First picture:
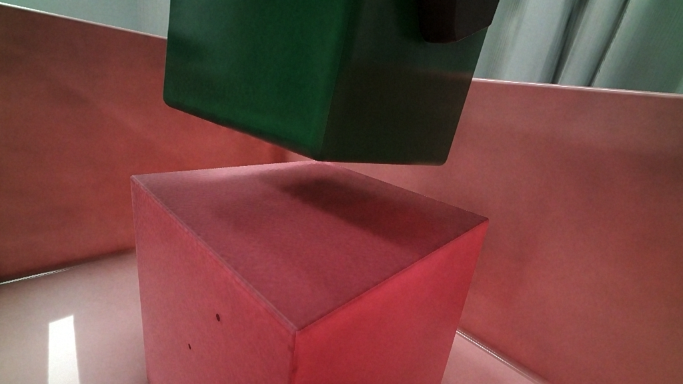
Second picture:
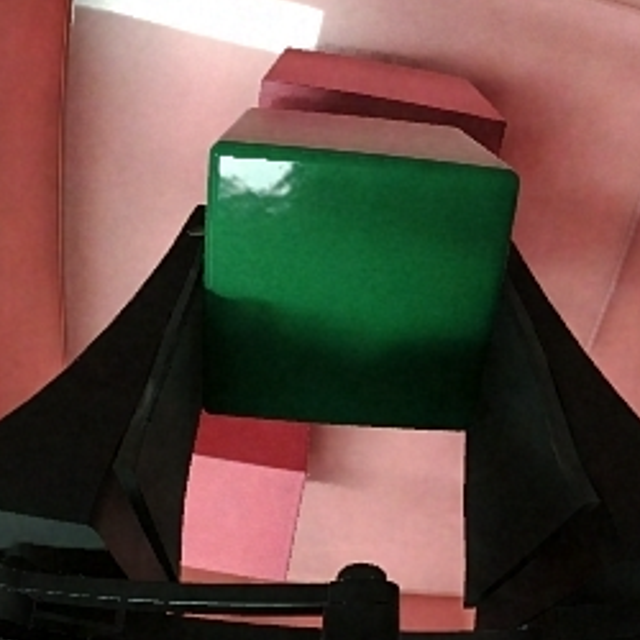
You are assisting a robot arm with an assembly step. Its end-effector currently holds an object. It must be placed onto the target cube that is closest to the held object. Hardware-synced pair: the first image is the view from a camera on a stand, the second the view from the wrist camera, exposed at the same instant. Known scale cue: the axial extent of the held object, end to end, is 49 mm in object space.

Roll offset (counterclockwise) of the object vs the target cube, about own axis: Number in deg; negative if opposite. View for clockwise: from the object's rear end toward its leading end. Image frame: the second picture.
+4
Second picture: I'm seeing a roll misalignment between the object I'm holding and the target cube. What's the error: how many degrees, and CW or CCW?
4° CCW
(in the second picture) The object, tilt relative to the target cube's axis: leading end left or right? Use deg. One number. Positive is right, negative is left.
-2
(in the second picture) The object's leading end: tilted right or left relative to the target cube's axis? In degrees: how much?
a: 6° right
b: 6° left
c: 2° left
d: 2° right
c
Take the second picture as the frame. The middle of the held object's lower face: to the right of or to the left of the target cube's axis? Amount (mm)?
left, 5.0 mm
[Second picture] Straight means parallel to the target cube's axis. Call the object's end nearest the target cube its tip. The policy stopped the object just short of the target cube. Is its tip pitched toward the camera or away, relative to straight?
Its tip is pitched away from the camera.
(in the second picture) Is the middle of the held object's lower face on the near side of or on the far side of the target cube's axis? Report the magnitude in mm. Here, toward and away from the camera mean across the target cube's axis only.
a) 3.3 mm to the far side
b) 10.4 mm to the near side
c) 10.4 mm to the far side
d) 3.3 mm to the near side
d
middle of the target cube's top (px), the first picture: x=316, y=196
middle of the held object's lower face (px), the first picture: x=313, y=139
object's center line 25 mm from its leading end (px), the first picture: x=336, y=24
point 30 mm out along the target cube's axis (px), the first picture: x=333, y=56
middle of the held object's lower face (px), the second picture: x=343, y=219
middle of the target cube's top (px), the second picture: x=364, y=213
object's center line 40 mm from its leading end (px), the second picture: x=351, y=283
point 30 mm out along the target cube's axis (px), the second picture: x=368, y=265
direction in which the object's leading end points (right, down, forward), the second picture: [-0.02, -0.36, 0.93]
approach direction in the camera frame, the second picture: [0.02, -0.45, 0.89]
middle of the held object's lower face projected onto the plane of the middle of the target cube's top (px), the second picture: x=343, y=201
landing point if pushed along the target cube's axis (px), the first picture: x=307, y=188
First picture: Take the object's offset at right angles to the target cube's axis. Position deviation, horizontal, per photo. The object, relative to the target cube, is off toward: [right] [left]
Left
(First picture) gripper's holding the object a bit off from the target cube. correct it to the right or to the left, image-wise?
to the right
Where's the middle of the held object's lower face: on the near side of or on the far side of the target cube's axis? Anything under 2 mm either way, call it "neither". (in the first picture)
far side
